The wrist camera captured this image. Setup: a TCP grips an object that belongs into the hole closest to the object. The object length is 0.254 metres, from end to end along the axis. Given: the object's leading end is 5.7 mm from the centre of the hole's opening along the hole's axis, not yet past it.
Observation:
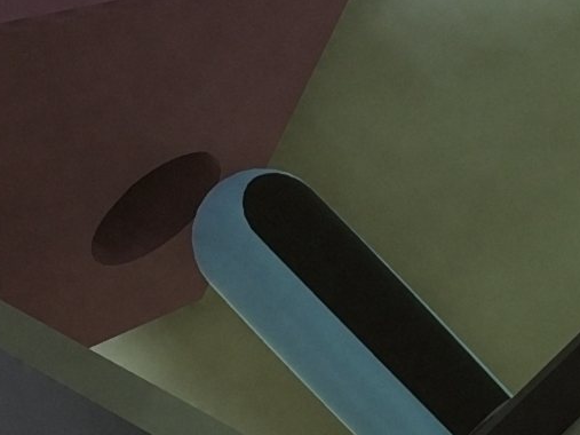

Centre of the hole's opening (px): x=157, y=209
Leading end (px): x=216, y=188
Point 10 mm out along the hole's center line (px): x=215, y=272
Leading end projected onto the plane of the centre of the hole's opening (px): x=182, y=153
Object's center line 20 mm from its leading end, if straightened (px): x=347, y=325
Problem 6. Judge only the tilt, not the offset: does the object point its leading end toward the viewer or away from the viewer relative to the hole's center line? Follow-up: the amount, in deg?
Toward, 8°
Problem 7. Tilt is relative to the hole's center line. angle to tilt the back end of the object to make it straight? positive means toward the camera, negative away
+8°
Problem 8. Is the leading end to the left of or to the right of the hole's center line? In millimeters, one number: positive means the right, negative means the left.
+6
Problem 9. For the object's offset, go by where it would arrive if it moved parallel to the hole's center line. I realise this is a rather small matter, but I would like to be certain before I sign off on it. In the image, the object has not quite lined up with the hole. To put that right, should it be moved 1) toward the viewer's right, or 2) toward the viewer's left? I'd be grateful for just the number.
2
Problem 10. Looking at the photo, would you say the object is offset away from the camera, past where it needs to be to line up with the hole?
No
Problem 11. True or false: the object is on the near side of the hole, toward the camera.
True
